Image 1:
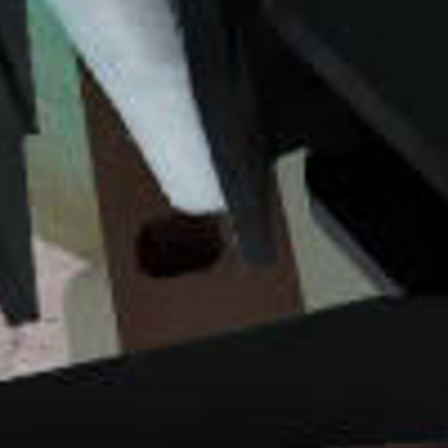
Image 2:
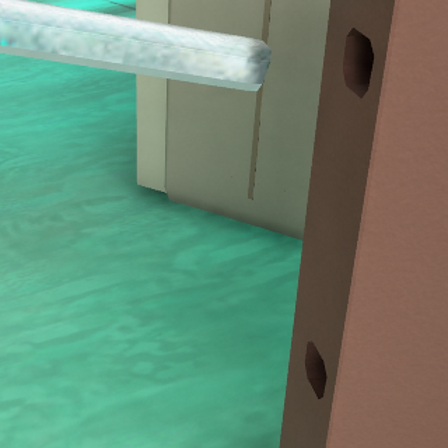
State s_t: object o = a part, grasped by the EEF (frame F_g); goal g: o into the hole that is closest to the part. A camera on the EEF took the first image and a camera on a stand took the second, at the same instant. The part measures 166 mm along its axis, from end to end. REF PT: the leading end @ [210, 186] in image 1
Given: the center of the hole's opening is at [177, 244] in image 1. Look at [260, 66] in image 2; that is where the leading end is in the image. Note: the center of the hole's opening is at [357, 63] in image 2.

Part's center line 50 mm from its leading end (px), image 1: [165, 85]
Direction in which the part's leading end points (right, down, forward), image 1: [0.07, 0.27, 0.96]
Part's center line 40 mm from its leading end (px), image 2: [14, 24]
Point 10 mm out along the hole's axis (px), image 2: [291, 69]
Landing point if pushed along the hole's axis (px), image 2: [342, 58]
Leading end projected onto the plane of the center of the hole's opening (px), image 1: [223, 227]

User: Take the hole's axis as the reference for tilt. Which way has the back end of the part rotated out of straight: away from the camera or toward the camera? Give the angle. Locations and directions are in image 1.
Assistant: Toward the camera, 14°

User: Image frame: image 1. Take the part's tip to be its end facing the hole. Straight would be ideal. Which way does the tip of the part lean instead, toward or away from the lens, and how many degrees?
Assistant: Away from the lens, 14°

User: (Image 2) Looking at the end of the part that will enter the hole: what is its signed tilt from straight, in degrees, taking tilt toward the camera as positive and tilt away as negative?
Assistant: -5°

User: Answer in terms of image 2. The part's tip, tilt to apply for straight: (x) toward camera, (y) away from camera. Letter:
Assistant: x
